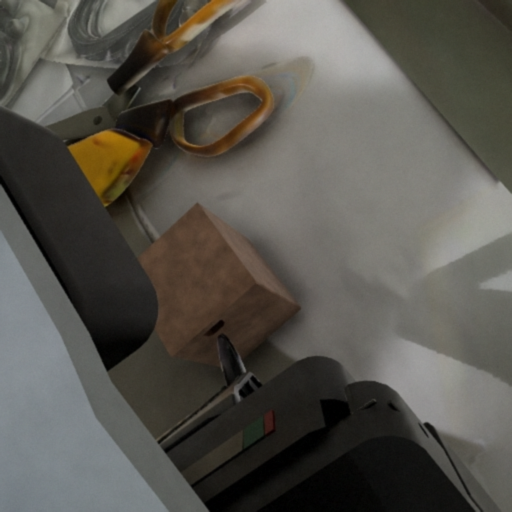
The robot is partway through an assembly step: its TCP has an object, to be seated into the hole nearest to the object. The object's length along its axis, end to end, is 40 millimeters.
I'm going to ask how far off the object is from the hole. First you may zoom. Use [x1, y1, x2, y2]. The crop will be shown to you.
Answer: [210, 290, 320, 400]
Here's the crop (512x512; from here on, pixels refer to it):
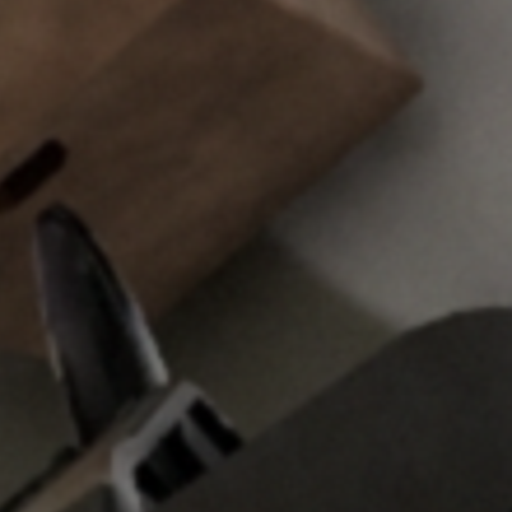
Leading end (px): (60, 216)
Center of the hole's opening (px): (24, 180)
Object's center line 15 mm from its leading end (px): (118, 380)
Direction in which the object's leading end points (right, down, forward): [-0.32, -0.69, 0.65]
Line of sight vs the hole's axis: 66°
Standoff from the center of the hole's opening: 3 mm
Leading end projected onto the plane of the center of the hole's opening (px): (42, 189)
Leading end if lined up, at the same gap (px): (42, 208)

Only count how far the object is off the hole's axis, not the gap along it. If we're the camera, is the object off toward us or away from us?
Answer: away from us

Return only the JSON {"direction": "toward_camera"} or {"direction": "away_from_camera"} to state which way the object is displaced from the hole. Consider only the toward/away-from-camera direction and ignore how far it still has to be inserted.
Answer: {"direction": "away_from_camera"}

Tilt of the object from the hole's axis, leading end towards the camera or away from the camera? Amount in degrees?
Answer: Away, 12°

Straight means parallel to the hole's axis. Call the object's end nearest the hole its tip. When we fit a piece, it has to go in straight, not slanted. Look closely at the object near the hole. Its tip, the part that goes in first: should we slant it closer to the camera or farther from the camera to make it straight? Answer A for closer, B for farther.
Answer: A

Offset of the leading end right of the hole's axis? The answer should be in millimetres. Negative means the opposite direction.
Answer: 1

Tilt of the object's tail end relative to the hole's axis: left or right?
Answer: Left
